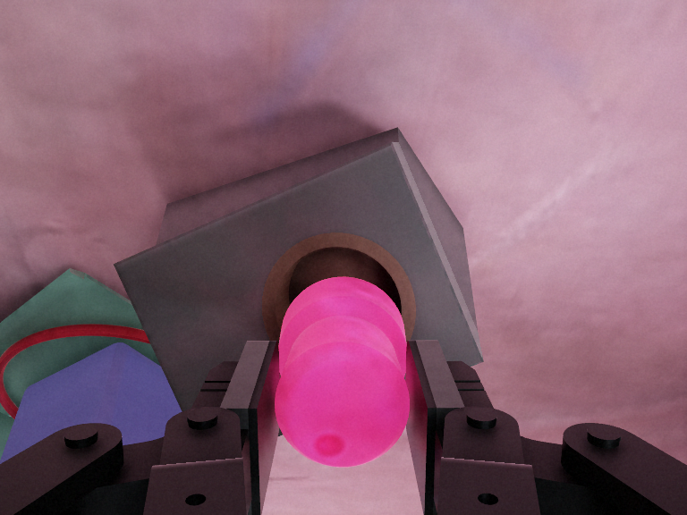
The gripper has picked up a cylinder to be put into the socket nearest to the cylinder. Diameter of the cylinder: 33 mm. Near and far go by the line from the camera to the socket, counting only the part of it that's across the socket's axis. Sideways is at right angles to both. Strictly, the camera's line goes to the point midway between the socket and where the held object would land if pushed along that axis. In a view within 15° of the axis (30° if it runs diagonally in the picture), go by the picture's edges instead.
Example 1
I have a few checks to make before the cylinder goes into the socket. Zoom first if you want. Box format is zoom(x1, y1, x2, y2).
zoom(190, 130, 520, 460)
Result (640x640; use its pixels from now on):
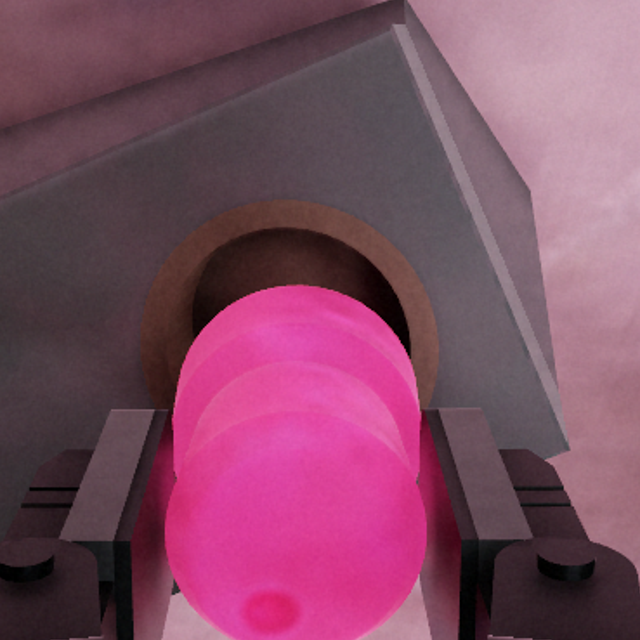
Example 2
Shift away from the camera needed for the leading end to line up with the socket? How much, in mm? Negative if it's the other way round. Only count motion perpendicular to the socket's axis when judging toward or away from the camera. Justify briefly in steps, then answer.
Leading end at (297, 395), socket at (287, 349)
Gap along the axis ≈ 8.2 mm
Pushed straight in, it lands at (305, 380)
Its miss has a component of 17.8 px away from the camera
Scale that way ≈ 6.64 px/mm
Offset = 17.8 / 6.64 = 2.7 mm
=> -2.7
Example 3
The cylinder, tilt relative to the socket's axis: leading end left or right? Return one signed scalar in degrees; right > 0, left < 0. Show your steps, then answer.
Leading end at (297, 395)
30 mm back along its center line: (296, 483)
If it were straight, that would be at (262, 463)
The difference has a component of 39.9 px right
At about 8.52 px/mm, that's 39.9 / 8.52 = 4.7 mm
Its back end leans asin(4.7 / 30) = 9° that way, so its leading end points left
=> -9
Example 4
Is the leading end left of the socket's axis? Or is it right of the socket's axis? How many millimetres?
4.5 mm right
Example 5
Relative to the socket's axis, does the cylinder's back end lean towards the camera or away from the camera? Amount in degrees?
0°
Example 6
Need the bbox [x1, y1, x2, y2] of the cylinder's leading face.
[180, 282, 414, 503]
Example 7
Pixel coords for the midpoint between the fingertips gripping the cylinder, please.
(296, 508)
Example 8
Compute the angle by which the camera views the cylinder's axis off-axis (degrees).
20
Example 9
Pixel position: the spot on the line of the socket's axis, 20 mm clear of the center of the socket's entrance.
(264, 385)
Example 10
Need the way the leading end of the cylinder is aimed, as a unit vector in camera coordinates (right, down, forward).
[0.00, -0.24, 0.97]
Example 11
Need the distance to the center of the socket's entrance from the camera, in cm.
19.7 cm
